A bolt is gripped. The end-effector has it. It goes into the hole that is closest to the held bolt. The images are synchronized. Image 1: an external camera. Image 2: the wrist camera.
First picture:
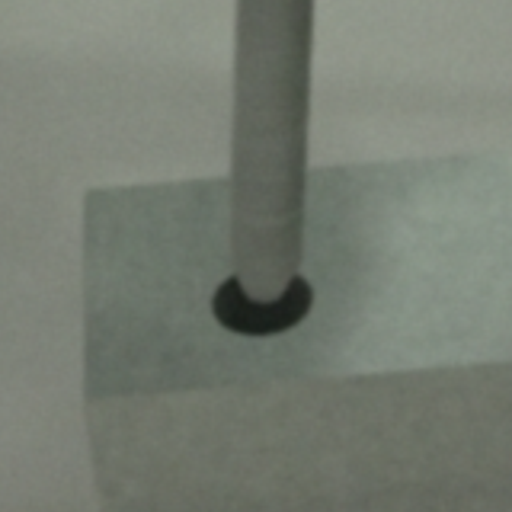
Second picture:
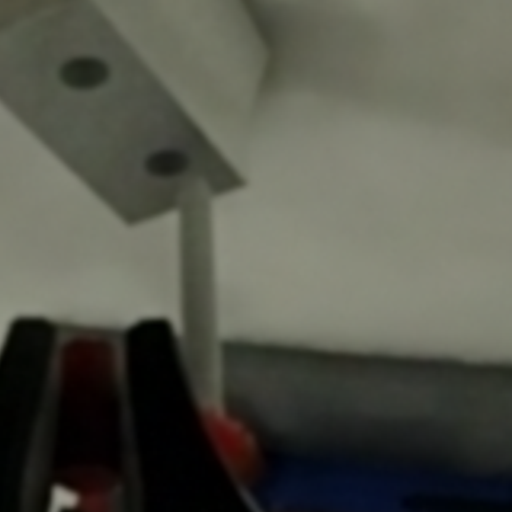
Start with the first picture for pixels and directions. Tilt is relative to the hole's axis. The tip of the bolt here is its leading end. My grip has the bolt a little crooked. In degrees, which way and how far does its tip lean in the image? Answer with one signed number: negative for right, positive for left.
8°

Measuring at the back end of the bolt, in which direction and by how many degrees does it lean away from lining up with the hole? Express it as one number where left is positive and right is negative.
-8°

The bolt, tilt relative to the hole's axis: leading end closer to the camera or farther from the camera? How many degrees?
1° farther

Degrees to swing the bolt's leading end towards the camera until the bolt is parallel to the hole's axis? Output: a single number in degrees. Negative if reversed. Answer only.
+1

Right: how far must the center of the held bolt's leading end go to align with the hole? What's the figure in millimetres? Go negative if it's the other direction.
-0.2

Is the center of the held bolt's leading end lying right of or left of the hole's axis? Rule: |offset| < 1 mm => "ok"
ok

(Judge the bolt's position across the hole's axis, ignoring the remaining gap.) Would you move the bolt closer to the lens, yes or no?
No

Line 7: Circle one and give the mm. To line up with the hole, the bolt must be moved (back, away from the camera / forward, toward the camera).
Back, away from the camera, 5.2 mm
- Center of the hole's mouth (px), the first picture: x=262, y=300
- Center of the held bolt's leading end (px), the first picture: x=263, y=292
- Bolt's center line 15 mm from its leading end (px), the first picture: x=269, y=151
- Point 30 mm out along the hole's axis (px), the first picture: x=221, y=19
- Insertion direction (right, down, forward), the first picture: [0.11, 0.75, 0.66]
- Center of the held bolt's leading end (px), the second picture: x=194, y=178
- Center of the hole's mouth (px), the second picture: x=167, y=163
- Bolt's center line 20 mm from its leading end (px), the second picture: x=197, y=268
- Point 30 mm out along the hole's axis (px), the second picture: x=179, y=310
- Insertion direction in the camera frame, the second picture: [-0.06, -0.78, 0.63]
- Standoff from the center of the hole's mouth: 5.6 mm
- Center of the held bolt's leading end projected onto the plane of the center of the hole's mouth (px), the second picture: x=191, y=152
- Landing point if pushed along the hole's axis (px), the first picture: x=270, y=343

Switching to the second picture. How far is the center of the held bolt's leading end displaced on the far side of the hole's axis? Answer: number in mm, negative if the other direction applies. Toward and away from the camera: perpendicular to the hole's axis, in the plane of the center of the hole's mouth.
-2.6

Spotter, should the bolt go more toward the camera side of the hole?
No

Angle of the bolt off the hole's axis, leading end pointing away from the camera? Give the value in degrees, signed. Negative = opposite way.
+7

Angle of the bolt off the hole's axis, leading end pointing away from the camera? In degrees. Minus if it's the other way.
+7
